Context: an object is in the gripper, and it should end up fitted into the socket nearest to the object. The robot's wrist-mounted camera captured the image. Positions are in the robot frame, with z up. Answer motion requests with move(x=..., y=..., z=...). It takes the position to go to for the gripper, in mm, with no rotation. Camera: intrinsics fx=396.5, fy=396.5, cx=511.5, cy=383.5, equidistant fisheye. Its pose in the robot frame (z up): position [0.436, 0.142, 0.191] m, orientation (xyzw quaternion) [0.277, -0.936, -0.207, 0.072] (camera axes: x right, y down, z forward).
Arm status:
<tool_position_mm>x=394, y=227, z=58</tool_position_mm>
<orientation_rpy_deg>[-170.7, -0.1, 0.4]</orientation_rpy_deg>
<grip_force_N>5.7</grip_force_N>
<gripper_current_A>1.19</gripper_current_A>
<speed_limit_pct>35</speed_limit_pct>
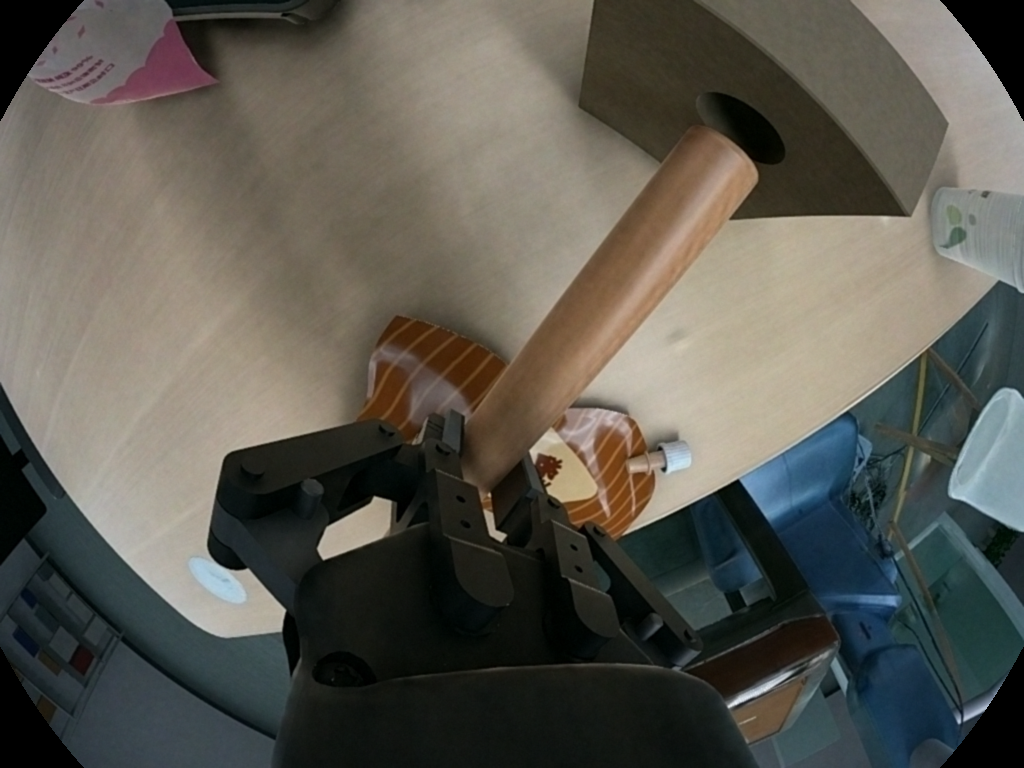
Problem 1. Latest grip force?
5.7 N
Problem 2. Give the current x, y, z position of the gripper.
x=394, y=227, z=58
